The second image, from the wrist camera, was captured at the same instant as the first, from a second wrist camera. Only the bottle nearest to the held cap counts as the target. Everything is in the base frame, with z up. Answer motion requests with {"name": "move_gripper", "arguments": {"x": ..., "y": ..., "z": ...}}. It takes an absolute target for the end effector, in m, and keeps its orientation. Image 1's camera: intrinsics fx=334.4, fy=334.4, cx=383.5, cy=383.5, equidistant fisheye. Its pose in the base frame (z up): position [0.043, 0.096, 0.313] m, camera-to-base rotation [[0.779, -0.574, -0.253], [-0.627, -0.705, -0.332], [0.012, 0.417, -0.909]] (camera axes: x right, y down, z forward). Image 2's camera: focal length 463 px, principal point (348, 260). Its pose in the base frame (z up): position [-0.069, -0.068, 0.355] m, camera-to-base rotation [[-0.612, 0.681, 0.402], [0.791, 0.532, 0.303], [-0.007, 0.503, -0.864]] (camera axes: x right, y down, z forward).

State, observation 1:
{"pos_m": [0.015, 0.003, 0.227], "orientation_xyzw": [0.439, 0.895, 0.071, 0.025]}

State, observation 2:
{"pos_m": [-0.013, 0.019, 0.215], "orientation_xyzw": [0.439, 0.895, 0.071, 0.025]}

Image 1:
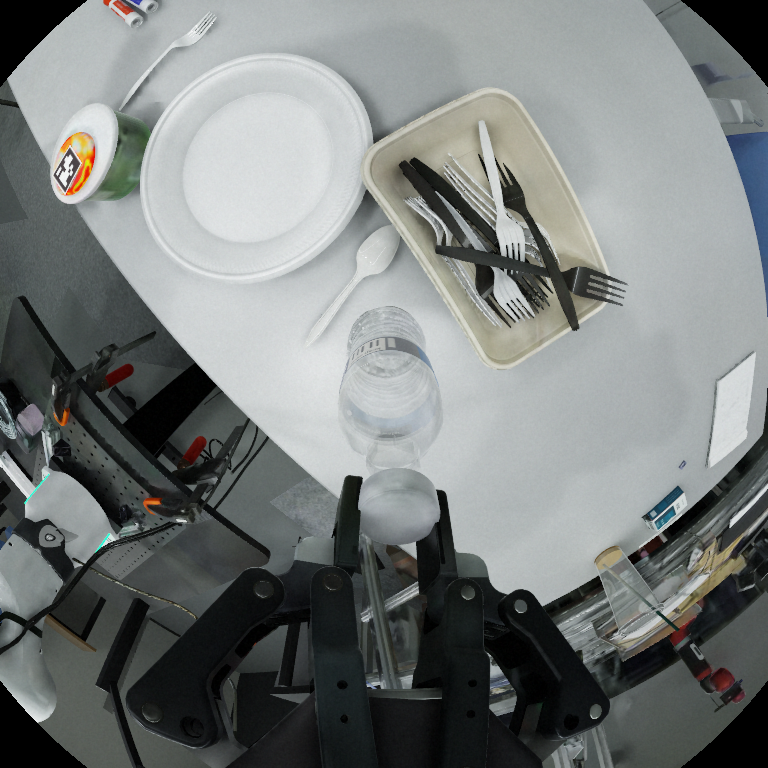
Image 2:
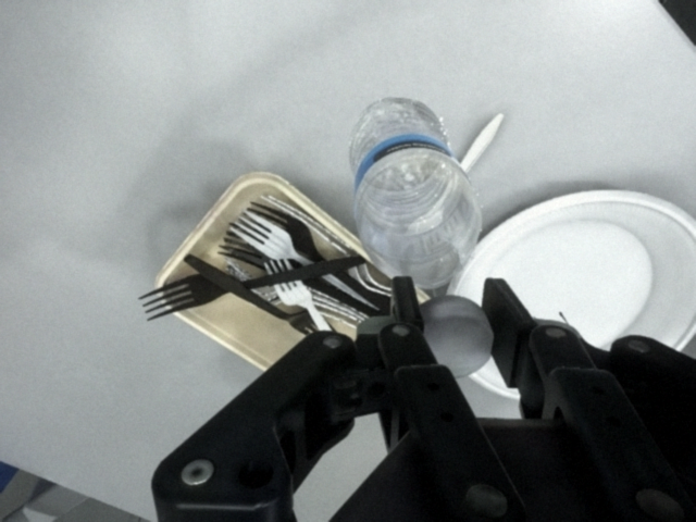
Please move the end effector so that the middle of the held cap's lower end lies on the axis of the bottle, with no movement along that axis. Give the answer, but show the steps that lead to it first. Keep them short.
Now at [-0.013, 0.019, 0.215]
Move by [-0.004, -0.005, 0.000]
x: -0.013 - 0.004 = -0.017
y: 0.019 - 0.005 = 0.014
z: 0.215 + 0.000 = 0.215
=> {"name": "move_gripper", "arguments": {"x": -0.017, "y": 0.014, "z": 0.215}}
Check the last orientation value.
[0.439, 0.895, 0.071, 0.025]
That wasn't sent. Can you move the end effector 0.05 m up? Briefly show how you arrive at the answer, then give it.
Now at [-0.013, 0.019, 0.215]
Move by [0.000, 0.000, 0.050]
x: -0.013 + 0.000 = -0.013
y: 0.019 + 0.000 = 0.019
z: 0.215 + 0.050 = 0.265
=> {"name": "move_gripper", "arguments": {"x": -0.013, "y": 0.019, "z": 0.265}}
